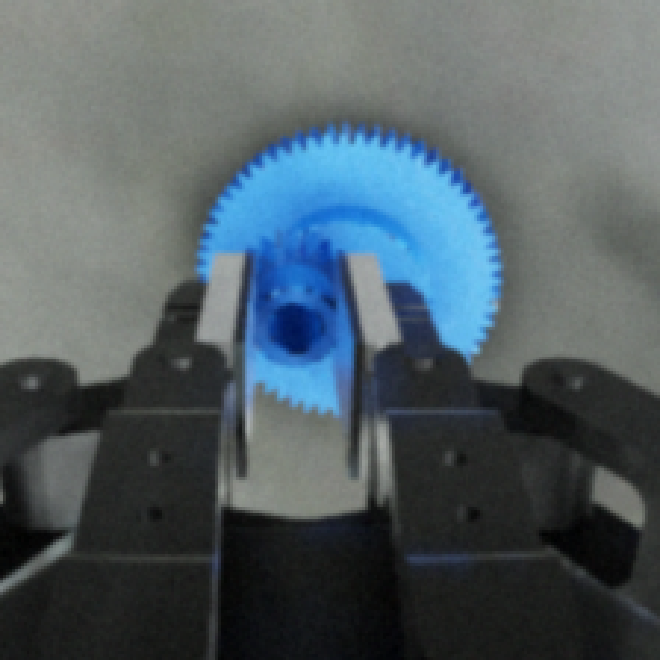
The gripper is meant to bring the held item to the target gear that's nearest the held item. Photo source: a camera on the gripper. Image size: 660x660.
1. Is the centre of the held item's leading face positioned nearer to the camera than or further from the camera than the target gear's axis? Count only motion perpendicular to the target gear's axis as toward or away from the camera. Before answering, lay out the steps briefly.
Leading end at (293, 281), target gear at (345, 304)
Gap along the axis ≈ 2.6 mm
Pushed straight on, it lands at (294, 276)
Its miss has a component of 16.8 px nearer to the camera
Scale that way ≈ 4.86 px/mm
Offset = 16.8 / 4.86 = 3.5 mm
Answer: nearer

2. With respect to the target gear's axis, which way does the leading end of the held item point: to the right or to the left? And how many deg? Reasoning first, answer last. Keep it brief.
Leading end at (293, 281)
20 mm back along its center line: (295, 328)
If it were straight, that would be at (280, 326)
The difference has a component of 15.2 px to the right
At about 6.01 px/mm, that's 15.2 / 6.01 = 2.5 mm
Its tail end leans asin(2.5 / 20) = 7° that way, so its leading end points to the left
Answer: left, 7 degrees

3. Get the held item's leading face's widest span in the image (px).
117 px

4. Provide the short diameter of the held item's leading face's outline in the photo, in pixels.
107 px

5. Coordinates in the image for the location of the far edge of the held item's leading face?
(283, 333)

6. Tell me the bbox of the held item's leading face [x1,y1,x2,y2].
[234, 226, 351, 334]

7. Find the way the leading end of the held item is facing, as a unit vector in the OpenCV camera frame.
[-0.03, -0.29, 0.96]

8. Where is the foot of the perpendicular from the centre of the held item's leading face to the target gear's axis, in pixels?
(344, 309)
